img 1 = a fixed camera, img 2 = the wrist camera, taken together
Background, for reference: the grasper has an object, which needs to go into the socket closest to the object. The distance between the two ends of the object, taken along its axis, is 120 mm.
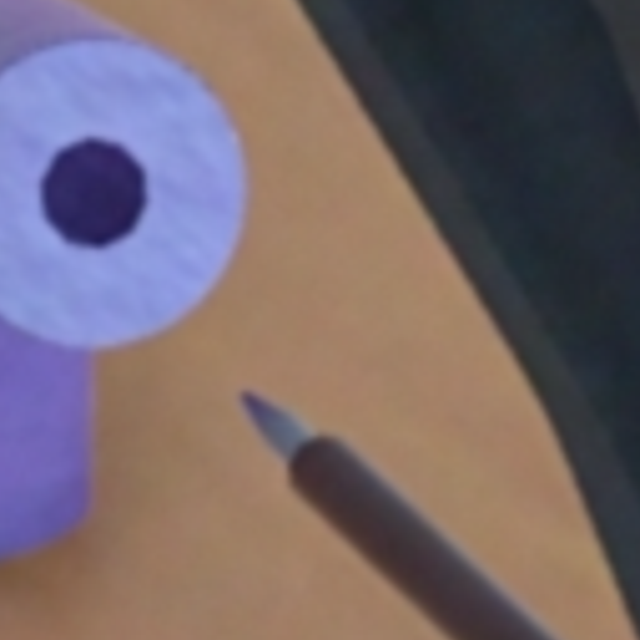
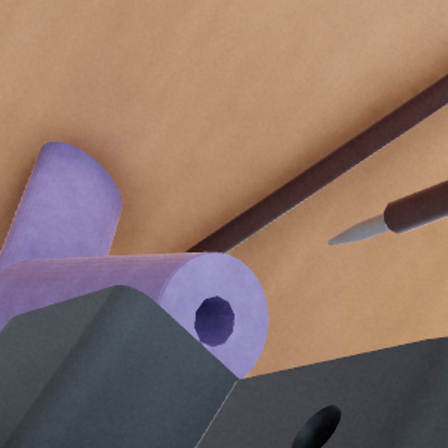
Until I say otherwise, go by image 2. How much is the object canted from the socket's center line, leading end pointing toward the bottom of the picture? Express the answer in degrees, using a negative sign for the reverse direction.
+13
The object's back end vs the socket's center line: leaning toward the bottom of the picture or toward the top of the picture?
Up
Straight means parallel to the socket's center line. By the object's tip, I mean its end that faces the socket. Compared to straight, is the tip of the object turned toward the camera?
Yes
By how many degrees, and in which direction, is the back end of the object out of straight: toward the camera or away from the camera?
3°, away from the camera
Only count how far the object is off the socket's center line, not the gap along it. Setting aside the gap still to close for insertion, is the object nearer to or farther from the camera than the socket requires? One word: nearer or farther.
farther
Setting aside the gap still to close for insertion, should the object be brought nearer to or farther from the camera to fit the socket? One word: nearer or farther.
nearer
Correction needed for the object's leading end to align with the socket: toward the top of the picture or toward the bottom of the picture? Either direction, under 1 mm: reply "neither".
Down
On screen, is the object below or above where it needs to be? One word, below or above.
above
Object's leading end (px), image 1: [243, 394]
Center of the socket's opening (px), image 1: [94, 193]
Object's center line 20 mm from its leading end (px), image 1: [376, 521]
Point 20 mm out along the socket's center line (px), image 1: [169, 243]
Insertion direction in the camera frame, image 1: [-0.30, -0.16, 0.94]
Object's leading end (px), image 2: [327, 244]
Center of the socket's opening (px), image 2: [214, 321]
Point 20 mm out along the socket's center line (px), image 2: [318, 321]
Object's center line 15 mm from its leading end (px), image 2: [414, 211]
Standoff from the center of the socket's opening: 17.6 mm
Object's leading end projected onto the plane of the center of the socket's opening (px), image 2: [237, 247]
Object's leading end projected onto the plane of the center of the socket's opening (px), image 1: [175, 346]
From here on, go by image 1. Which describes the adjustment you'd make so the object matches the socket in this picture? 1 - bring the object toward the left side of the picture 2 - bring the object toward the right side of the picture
1
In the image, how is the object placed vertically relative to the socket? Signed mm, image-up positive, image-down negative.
-8.7 mm
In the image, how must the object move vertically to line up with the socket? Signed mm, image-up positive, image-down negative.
+8.7 mm
